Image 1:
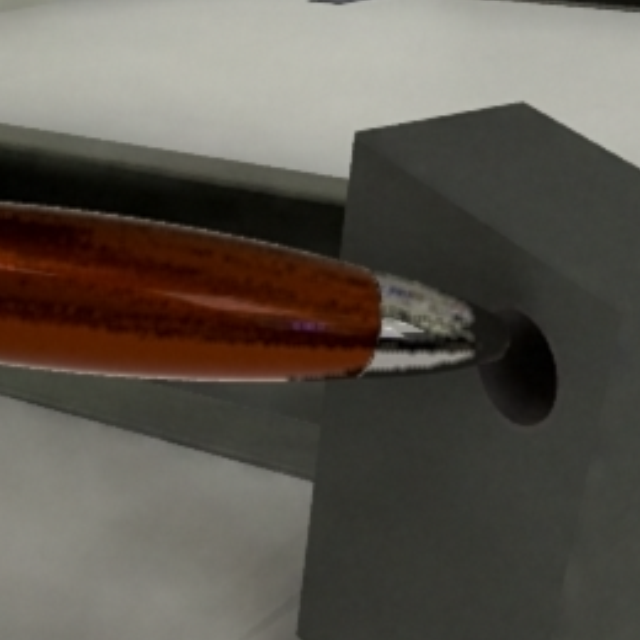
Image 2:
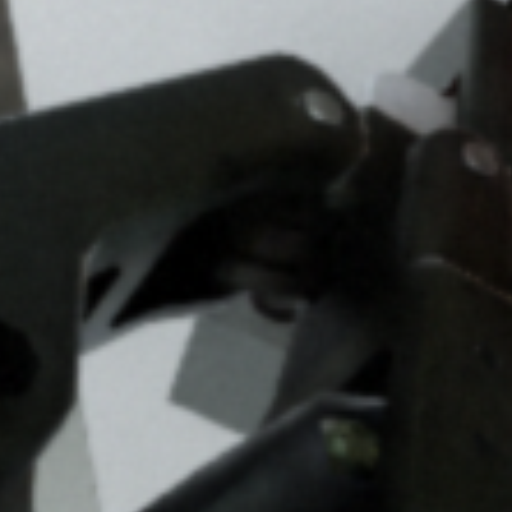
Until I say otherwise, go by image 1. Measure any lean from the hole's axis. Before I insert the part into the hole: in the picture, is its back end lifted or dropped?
Lifted
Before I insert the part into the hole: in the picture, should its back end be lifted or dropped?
Dropped
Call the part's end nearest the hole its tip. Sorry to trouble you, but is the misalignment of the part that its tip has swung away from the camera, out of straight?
No
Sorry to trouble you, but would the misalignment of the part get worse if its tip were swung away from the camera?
No
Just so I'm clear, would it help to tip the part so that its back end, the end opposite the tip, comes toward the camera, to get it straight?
Yes
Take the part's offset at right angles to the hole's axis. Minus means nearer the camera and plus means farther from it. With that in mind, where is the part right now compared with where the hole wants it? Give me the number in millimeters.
-3.4 mm
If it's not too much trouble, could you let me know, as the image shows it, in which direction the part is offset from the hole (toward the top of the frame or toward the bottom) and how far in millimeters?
Toward the top of the frame, 3.0 mm
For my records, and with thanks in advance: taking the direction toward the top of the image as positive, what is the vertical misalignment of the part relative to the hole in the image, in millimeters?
+3.0 mm
